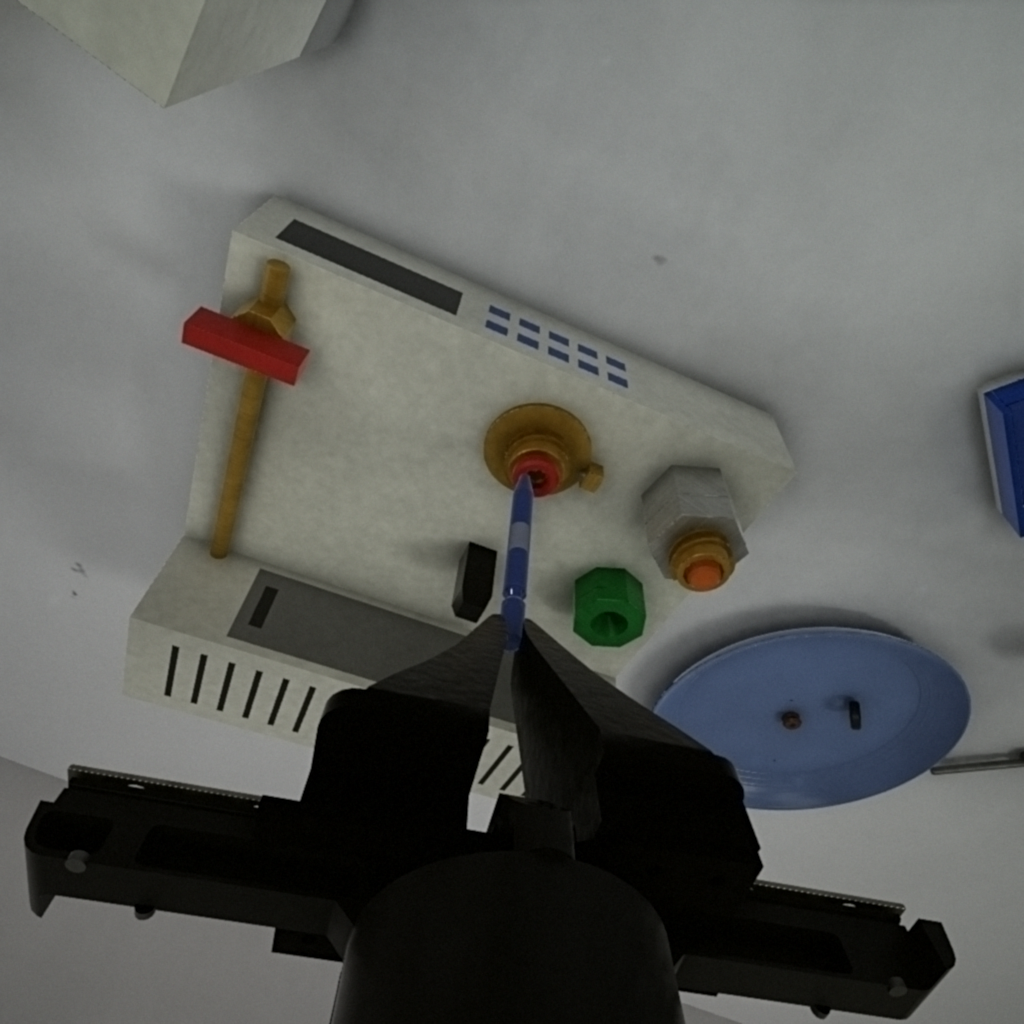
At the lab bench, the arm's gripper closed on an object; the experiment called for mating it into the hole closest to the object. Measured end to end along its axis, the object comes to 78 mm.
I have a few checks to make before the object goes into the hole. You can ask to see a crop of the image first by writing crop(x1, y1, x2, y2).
crop(480, 430, 580, 530)
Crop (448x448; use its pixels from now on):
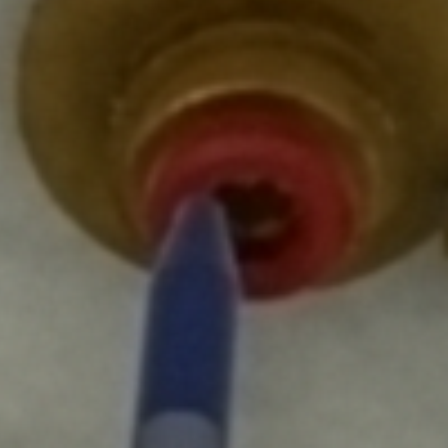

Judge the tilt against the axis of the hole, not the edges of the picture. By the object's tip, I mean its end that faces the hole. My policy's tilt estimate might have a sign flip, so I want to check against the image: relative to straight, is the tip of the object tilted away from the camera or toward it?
The tip is tilted toward the camera.

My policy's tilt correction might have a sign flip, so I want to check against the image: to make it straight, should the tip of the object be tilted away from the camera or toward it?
The tip should be tilted away from the camera.

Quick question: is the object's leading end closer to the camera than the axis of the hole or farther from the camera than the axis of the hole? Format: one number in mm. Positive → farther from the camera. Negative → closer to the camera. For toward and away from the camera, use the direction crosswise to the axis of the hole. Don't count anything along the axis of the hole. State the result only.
-3

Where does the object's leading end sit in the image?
(201, 209)

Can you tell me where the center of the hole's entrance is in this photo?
(249, 229)

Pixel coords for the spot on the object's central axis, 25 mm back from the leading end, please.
(182, 415)

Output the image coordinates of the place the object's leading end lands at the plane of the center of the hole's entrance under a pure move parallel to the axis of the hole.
(202, 194)

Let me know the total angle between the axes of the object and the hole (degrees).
4 degrees
